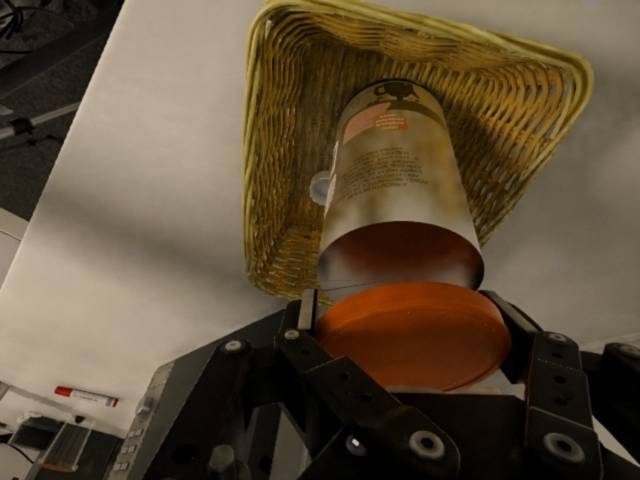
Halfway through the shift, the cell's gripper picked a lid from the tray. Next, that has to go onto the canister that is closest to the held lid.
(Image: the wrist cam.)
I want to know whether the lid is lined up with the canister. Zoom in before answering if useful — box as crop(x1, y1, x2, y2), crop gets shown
crop(220, 120, 580, 480)
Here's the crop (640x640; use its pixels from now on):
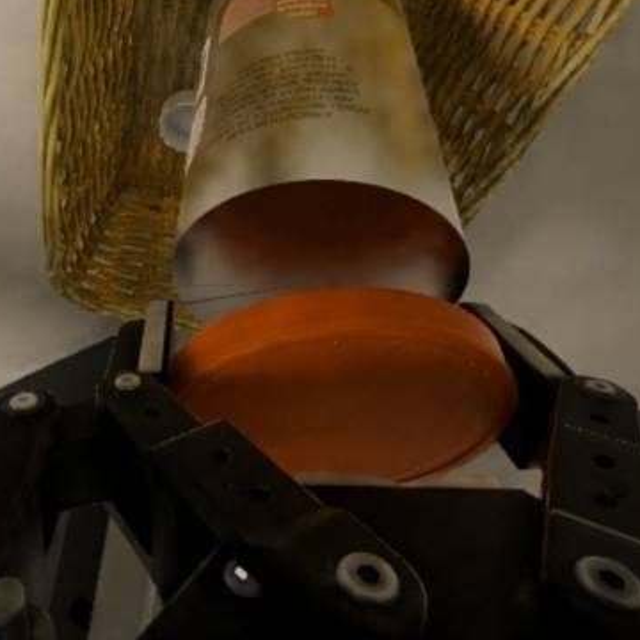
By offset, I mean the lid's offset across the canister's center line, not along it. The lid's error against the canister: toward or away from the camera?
Away
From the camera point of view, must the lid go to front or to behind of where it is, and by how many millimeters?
To front, 7.3 mm
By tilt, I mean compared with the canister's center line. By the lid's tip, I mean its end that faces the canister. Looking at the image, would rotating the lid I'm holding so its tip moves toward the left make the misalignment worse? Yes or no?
Yes
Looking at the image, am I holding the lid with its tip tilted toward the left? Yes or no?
Yes
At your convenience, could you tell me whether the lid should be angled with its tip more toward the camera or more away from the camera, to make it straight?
Toward
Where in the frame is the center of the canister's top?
(313, 283)
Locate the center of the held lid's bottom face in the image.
(325, 391)
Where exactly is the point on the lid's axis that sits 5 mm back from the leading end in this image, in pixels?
(329, 411)
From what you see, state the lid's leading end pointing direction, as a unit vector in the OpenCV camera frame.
[0.00, -0.69, 0.72]
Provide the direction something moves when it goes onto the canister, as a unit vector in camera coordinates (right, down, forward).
[0.11, -0.73, 0.67]
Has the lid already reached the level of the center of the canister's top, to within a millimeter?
No
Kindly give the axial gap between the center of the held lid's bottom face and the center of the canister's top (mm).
25.6
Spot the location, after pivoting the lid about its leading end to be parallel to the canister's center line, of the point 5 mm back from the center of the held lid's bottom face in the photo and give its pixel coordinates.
(327, 412)
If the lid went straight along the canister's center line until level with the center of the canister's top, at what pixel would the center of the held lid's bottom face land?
(320, 299)
